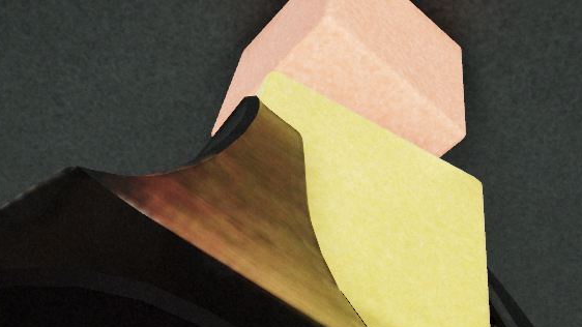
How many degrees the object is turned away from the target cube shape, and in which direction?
12.0° counterclockwise
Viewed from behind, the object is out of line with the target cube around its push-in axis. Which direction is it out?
Counterclockwise
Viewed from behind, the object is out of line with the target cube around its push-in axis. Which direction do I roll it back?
Clockwise
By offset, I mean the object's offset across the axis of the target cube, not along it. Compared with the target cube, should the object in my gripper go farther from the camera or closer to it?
It should go farther from the camera.
